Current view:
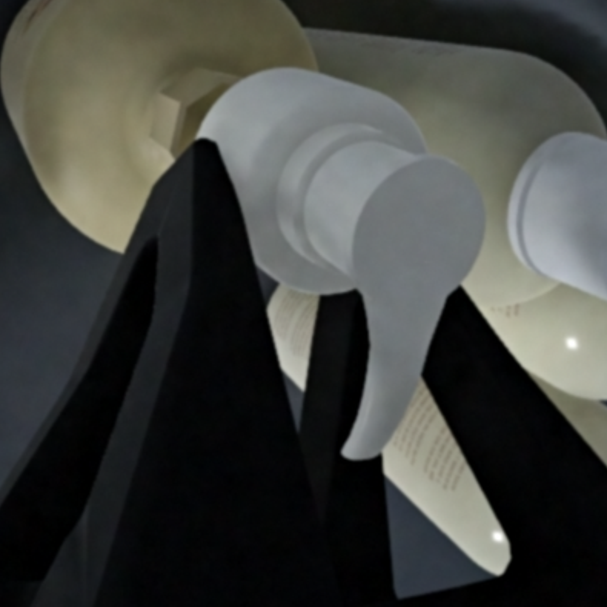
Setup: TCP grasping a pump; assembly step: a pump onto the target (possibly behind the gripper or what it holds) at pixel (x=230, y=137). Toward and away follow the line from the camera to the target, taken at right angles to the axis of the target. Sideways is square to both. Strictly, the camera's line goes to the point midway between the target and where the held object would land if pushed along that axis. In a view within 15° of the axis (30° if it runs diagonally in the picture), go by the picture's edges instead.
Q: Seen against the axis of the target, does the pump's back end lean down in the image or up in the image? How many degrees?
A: 0.9° down
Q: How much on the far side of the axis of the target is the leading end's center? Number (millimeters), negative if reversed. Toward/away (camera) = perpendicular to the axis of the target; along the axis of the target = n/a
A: -2
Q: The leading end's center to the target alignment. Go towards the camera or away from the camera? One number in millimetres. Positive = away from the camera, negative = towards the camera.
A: 2
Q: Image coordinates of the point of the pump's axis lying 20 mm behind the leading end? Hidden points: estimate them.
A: [341, 194]
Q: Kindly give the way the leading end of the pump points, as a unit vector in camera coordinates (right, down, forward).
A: [-0.37, -0.14, 0.92]
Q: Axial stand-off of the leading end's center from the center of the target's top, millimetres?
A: 28 mm
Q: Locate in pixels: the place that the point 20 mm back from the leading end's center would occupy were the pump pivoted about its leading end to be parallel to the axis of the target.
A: [342, 192]
